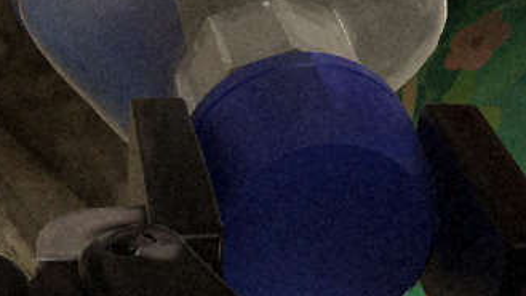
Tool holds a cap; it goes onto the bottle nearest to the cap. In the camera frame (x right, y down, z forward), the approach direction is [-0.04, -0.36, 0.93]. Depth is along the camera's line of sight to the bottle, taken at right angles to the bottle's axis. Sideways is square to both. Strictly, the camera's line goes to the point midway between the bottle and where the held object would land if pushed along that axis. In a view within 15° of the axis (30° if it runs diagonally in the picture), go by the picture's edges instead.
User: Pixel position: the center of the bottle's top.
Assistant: [284, 129]

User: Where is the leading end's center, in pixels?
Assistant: [293, 160]

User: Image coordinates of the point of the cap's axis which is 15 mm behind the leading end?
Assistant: [315, 213]

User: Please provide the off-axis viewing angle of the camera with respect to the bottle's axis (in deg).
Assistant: 27°

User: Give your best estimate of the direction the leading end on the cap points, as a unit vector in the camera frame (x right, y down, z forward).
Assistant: [-0.03, -0.35, 0.94]

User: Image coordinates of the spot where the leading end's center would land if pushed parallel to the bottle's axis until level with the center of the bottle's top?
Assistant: [291, 153]

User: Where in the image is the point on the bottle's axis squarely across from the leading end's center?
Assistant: [287, 136]

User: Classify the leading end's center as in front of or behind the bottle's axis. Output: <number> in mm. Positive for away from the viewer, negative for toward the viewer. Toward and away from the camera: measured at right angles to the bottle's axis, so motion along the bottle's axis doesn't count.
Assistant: 3.6
